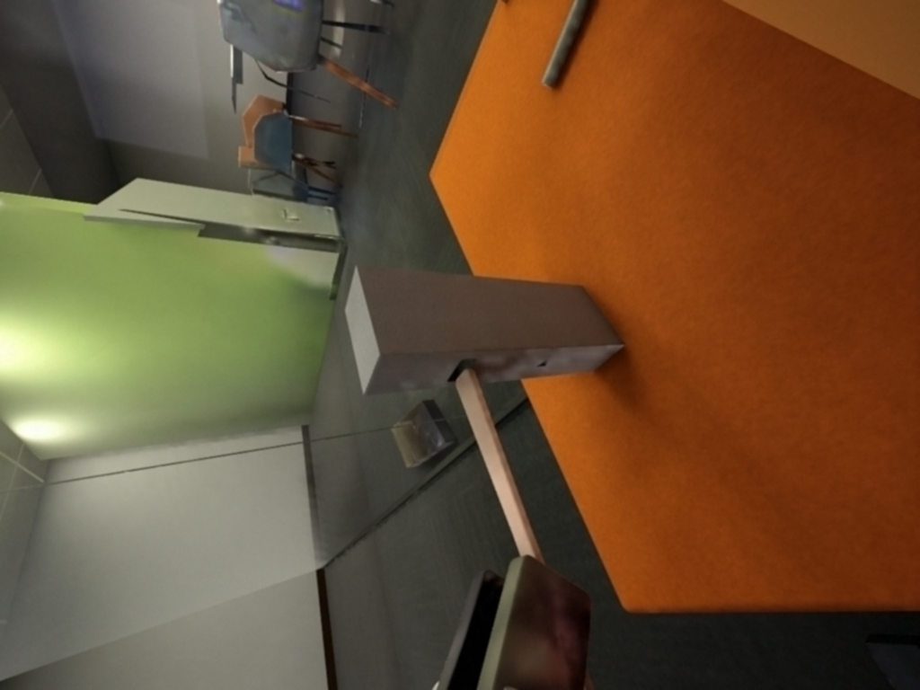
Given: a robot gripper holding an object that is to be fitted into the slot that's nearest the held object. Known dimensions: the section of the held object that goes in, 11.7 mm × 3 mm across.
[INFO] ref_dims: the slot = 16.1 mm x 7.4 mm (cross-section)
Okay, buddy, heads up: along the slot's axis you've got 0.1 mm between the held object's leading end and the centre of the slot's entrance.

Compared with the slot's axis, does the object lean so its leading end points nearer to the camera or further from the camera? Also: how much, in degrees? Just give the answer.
0°

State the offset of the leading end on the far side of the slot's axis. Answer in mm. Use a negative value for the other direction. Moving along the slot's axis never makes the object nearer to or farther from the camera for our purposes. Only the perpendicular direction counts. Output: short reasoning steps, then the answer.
Leading end at (463, 373), slot at (461, 370)
Gap along the axis ≈ 0.1 mm
Pushed straight in, it lands at (462, 373)
Its miss has a component of 3.2 px further from the camera
Scale that way ≈ 1.11 px/mm
Offset = 3.2 / 1.11 = 2.9 mm
=> +2.9

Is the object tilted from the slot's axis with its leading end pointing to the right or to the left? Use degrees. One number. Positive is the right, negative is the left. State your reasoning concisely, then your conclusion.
Leading end at (463, 373)
50 mm back along its center line: (510, 501)
If it were straight, that would be at (514, 500)
The difference has a component of 3.6 px to the left
At about 3.03 px/mm, that's 3.6 / 3.03 = 1.2 mm
Its back end leans asin(1.2 / 50) = 1° that way, so its leading end points to the right
=> +1

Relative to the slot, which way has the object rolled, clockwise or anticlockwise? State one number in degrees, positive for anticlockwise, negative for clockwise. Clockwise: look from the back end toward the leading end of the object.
-3

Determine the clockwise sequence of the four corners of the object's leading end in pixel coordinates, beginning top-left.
(466, 366), (472, 366), (460, 380), (454, 380)

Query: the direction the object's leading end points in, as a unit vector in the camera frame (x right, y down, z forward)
[-0.31, -0.80, 0.51]

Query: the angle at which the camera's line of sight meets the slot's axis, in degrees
63°

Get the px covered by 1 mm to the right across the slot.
2.5
